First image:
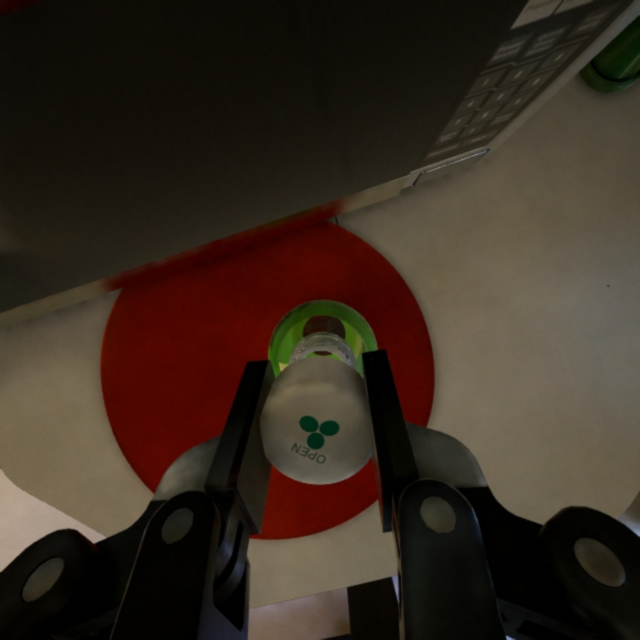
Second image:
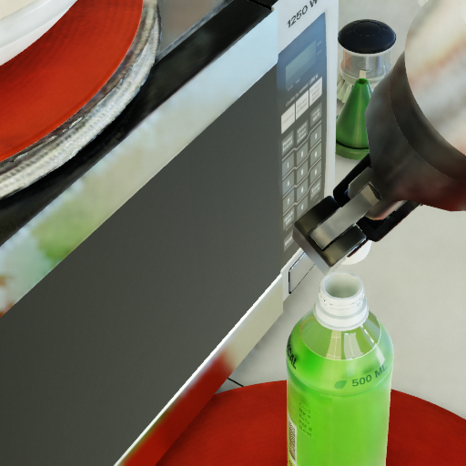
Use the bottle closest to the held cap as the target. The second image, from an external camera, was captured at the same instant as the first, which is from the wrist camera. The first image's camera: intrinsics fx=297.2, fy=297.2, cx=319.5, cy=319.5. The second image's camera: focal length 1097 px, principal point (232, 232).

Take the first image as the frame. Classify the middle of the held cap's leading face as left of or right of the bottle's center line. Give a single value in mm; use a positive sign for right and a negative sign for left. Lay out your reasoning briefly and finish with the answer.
Leading end at (320, 400), bottle at (321, 375)
Gap along the axis ≈ 32.9 mm
Pushed straight on, it lands at (321, 376)
Its miss has a component of 0.3 px left
Scale that way ≈ 2.43 px/mm
Offset = 0.3 / 2.43 = 0.1 mm
Answer: -0.1

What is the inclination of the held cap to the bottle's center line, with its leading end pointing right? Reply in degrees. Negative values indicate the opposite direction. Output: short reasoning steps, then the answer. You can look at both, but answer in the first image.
Leading end at (320, 400)
10 mm back along its center line: (318, 420)
If it were straight, that would be at (319, 411)
The difference has a component of 1.1 px left
At about 3.73 px/mm, that's 1.1 / 3.73 = 0.3 mm
Its tail end leans asin(0.3 / 10) = 2° that way, so its leading end points right
Answer: +2

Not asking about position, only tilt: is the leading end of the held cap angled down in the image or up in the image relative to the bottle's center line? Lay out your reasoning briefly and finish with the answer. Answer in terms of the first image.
Leading end at (320, 400)
10 mm back along its center line: (318, 420)
If it were straight, that would be at (319, 411)
The difference has a component of 8.9 px down in the image
At about 3.68 px/mm, that's 8.9 / 3.68 = 2.4 mm
Its tail end leans asin(2.4 / 10) = 14° that way, so its leading end points up in the image
Answer: up
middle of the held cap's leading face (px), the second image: (343, 243)
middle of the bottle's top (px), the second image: (341, 285)
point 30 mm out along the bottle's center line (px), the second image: (342, 247)
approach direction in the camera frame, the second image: [0.04, 0.75, 0.66]
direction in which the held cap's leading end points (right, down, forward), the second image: [-0.09, 0.59, 0.80]
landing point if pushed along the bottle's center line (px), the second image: (341, 285)

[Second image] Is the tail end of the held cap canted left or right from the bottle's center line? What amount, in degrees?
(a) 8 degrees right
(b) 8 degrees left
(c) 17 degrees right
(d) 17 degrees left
a

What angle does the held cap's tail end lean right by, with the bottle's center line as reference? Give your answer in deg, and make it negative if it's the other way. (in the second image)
+8
